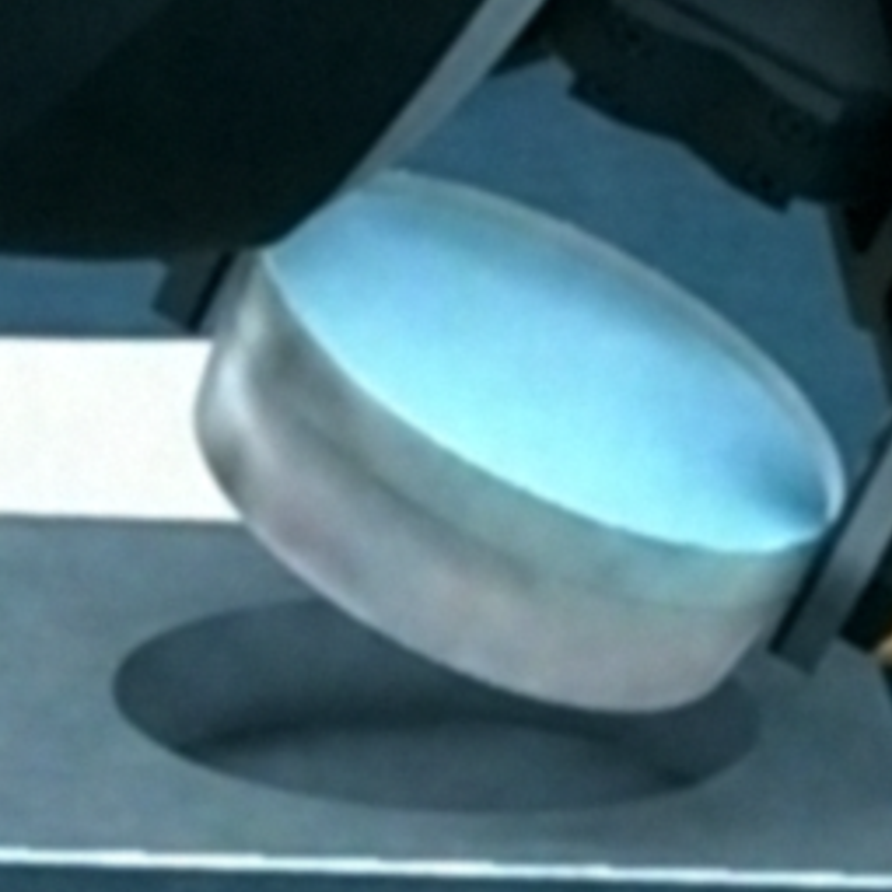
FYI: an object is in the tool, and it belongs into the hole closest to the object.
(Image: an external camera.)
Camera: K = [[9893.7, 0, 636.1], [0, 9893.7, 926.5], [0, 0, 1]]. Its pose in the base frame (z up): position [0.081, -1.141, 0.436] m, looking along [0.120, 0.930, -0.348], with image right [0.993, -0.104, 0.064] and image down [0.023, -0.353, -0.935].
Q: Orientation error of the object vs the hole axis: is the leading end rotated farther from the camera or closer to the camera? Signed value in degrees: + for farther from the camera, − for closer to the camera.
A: +8

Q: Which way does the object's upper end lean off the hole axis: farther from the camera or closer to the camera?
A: Closer

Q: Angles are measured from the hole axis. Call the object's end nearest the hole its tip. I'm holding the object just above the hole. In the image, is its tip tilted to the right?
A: No

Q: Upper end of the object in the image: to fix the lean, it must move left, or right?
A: left

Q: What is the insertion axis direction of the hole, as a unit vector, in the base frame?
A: [0.00, 0.00, -1.00]

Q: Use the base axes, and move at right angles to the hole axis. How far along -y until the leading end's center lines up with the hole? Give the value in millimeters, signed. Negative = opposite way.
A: -0.7

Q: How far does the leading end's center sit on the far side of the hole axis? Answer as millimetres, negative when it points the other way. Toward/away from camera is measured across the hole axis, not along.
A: -0.5

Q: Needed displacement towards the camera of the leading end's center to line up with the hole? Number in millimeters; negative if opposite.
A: -0.5

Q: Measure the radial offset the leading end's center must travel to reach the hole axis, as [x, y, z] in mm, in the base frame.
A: [-1.4, 0.7, 0.0]

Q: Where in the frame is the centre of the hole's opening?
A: (437, 701)

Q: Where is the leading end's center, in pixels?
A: (459, 535)

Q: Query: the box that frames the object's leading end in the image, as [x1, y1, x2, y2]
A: [187, 360, 726, 716]

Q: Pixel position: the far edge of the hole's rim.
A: (443, 598)

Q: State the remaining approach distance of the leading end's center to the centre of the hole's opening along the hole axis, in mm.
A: 21.7 mm

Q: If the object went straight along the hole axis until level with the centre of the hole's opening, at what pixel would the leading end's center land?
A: (448, 703)
